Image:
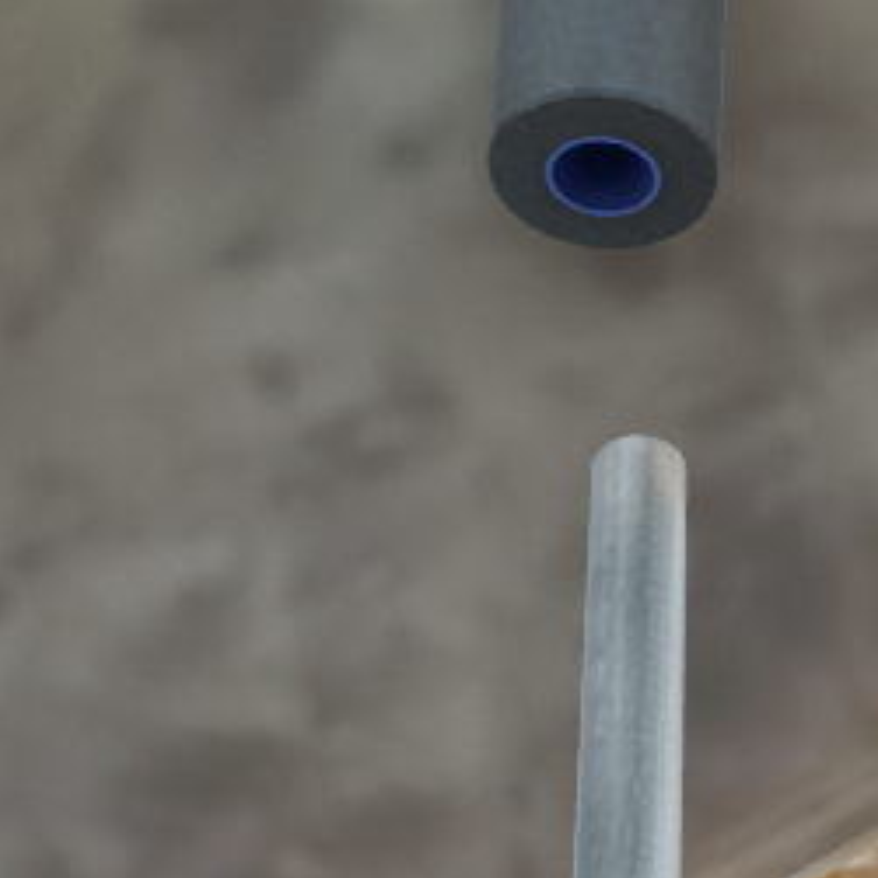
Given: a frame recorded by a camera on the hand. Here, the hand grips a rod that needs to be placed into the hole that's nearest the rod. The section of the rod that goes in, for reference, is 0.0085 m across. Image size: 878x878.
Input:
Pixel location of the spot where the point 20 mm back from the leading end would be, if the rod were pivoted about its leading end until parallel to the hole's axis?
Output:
(628, 679)
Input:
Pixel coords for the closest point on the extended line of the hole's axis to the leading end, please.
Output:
(587, 461)
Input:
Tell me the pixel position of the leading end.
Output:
(639, 463)
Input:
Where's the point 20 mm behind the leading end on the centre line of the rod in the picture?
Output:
(633, 645)
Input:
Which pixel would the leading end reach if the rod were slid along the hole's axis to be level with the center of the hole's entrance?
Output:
(653, 180)
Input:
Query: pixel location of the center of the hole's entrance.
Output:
(603, 177)
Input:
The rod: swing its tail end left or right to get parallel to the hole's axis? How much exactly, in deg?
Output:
0°
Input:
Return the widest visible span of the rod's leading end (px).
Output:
94
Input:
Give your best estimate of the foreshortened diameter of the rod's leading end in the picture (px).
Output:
69
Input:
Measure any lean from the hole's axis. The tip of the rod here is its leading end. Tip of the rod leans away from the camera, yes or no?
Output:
Yes
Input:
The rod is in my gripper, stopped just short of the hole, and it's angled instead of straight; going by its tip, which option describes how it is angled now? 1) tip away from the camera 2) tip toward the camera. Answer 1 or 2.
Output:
1
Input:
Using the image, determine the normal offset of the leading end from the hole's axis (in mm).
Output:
5
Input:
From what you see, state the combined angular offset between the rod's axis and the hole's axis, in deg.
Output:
17
